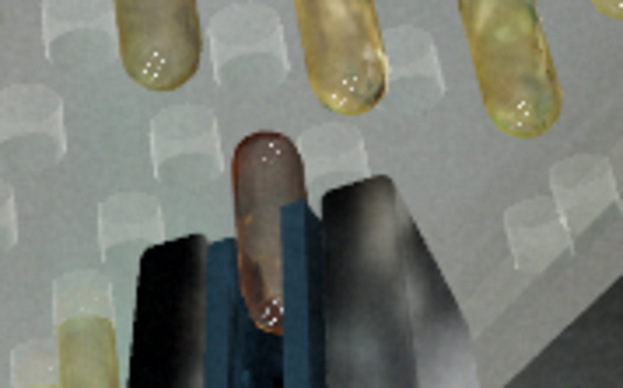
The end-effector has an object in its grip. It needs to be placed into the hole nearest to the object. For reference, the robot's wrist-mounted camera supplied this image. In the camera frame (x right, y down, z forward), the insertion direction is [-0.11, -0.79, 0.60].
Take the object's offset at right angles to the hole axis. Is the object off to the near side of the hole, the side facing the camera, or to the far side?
far
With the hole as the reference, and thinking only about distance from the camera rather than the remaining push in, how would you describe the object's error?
Further from the camera than the target
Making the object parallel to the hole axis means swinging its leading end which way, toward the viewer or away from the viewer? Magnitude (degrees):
Toward, 8 deg
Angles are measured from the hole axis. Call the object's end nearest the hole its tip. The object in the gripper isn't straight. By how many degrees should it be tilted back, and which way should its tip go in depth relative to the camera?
8°, tip toward the camera
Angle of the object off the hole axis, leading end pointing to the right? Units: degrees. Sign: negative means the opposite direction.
3
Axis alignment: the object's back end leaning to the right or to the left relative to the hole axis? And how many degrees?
Left, 3 deg
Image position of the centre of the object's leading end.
[263, 138]
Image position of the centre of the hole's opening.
[252, 74]
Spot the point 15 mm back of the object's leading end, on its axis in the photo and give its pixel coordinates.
[278, 280]
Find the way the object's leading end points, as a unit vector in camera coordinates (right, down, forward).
[-0.04, -0.71, 0.70]
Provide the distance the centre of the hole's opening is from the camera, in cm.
15.5 cm
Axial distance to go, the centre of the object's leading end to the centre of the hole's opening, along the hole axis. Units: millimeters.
6 mm
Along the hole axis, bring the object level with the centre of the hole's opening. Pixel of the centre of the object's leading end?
[254, 83]
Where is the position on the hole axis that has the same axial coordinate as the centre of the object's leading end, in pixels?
[261, 129]
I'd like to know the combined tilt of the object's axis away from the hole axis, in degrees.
9 deg
